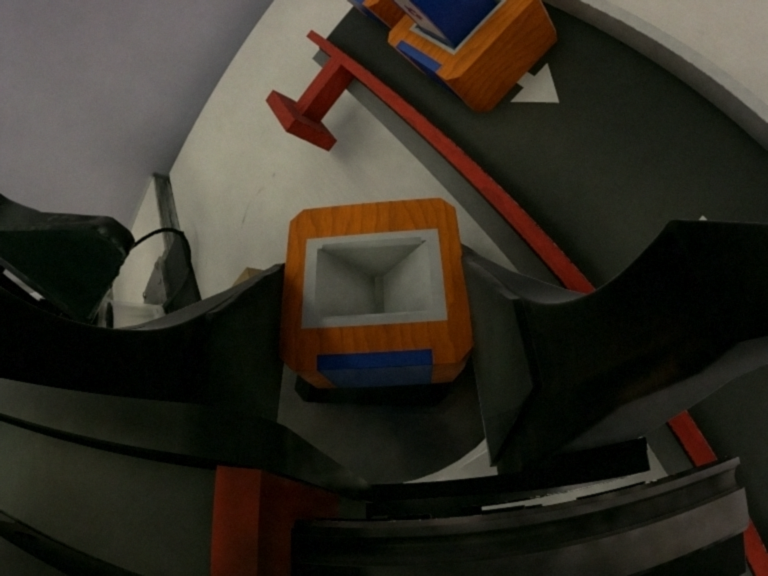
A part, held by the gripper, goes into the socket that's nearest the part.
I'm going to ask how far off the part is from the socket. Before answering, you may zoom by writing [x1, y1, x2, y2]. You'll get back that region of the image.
[220, 80, 580, 440]
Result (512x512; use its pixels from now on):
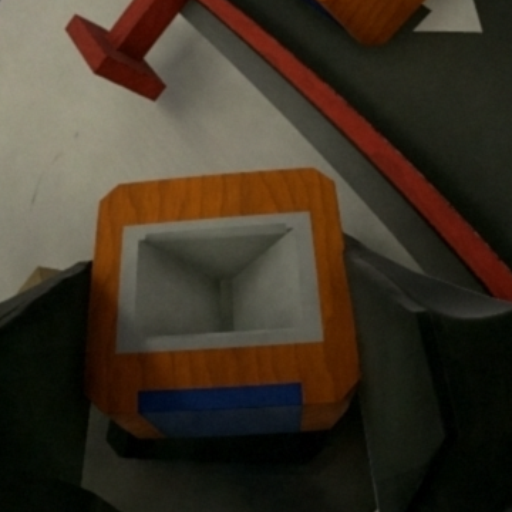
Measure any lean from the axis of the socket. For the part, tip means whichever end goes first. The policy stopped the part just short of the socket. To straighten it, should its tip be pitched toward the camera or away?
Its tip should be pitched toward the camera.
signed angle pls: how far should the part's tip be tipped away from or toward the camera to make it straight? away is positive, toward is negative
-12°
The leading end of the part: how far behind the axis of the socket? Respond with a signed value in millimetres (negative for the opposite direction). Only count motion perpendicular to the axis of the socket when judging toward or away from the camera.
3.0
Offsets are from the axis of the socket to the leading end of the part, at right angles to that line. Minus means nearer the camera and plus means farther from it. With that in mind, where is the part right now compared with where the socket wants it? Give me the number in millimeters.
+3.0 mm
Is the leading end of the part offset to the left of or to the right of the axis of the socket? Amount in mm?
5.8 mm right
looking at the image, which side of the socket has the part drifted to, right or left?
right
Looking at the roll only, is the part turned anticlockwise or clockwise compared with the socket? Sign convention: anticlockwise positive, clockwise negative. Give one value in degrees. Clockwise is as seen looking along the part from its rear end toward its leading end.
5
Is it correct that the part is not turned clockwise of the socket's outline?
Yes
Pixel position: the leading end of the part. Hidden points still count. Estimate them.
(229, 328)
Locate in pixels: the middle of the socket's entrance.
(219, 361)
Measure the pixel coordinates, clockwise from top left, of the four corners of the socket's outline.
(138, 281), (324, 274), (326, 463), (102, 456)
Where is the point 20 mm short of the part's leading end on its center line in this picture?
(221, 300)
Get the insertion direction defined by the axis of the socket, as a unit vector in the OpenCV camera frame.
[0.16, 0.59, 0.79]
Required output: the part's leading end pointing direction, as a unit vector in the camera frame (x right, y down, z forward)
[0.09, 0.41, 0.91]
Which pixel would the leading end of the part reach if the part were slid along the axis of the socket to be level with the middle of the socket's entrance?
(235, 347)
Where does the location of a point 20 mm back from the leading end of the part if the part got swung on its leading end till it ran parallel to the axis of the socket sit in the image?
(216, 287)
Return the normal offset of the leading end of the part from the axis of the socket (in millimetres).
6.5
